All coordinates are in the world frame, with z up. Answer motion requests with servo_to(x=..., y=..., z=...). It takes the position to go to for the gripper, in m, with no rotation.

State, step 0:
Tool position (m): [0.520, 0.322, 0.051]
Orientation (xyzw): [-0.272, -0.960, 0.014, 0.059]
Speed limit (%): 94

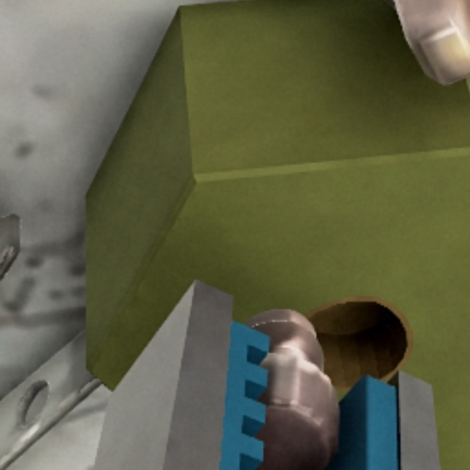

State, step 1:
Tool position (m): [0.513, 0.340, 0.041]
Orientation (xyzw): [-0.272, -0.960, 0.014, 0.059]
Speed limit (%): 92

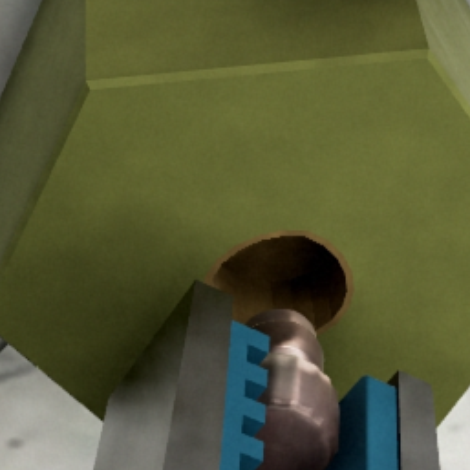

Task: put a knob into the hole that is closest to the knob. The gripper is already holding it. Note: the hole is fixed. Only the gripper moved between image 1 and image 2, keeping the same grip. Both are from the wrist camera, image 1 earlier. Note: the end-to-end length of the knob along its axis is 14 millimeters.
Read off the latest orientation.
[-0.272, -0.960, 0.014, 0.059]

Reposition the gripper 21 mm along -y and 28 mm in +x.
servo_to(x=0.541, y=0.319, z=0.041)

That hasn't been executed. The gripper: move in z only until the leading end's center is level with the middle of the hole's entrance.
servo_to(x=0.513, y=0.340, z=0.037)
